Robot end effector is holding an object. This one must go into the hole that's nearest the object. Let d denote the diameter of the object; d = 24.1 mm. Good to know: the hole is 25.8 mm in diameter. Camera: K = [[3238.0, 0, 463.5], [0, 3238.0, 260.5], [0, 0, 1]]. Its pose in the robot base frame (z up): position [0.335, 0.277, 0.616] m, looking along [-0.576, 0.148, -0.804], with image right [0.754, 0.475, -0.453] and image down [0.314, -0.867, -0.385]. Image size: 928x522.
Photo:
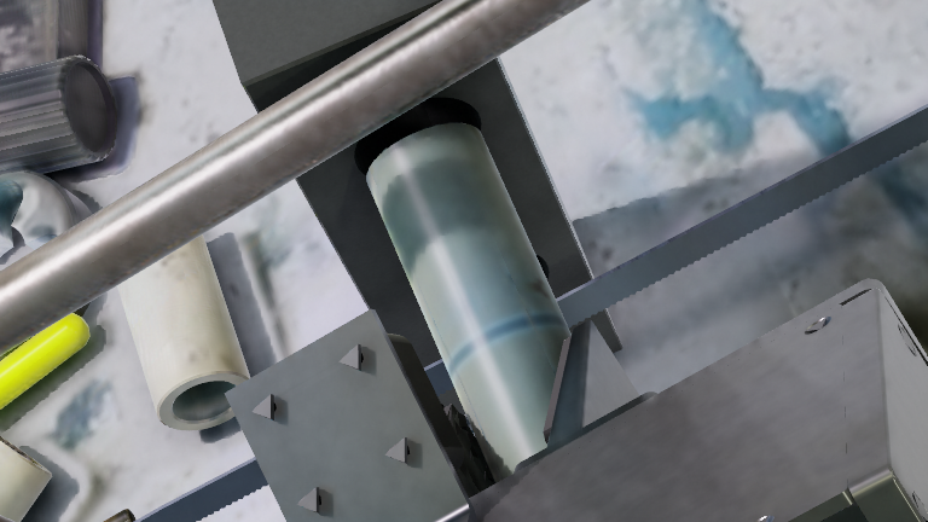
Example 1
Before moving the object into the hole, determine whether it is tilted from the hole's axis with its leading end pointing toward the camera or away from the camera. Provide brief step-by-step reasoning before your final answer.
Leading end at (423, 156)
50 mm back along its center line: (519, 376)
If it were straight, that would be at (502, 363)
The difference has a component of 21.3 px away from the camera
At about 2.75 px/mm, that's 21.3 / 2.75 = 7.7 mm
Its rear end leans asin(7.7 / 50) = 9° that way, so its leading end points toward the camera
Answer: Toward
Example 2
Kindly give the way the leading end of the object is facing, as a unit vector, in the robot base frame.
[-0.77, 0.61, 0.16]
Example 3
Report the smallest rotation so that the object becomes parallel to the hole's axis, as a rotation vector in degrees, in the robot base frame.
[-6, -7, 0]
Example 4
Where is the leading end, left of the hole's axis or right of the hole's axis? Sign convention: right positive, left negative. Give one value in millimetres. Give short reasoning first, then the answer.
Leading end at (423, 156), hole at (418, 140)
Gap along the axis ≈ 3.9 mm
Pushed straight in, it lands at (417, 141)
Its miss has a component of 0.5 px left
Scale that way ≈ 5.14 px/mm
Offset = 0.5 / 5.14 = 0.1 mm
Answer: -0.1
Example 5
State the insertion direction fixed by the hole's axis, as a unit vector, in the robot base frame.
[-0.79, 0.62, 0.00]
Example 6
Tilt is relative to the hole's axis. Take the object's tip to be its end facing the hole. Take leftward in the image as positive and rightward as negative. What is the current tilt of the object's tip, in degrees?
2°
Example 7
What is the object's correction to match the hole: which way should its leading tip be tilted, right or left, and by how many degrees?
Right, 2 degrees
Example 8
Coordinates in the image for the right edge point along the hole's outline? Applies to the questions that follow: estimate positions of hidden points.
(480, 117)
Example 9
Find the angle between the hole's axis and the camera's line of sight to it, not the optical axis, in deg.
55
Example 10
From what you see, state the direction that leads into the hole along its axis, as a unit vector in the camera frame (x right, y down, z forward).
[-0.30, -0.78, 0.54]
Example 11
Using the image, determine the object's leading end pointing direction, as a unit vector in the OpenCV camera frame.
[-0.37, -0.84, 0.41]
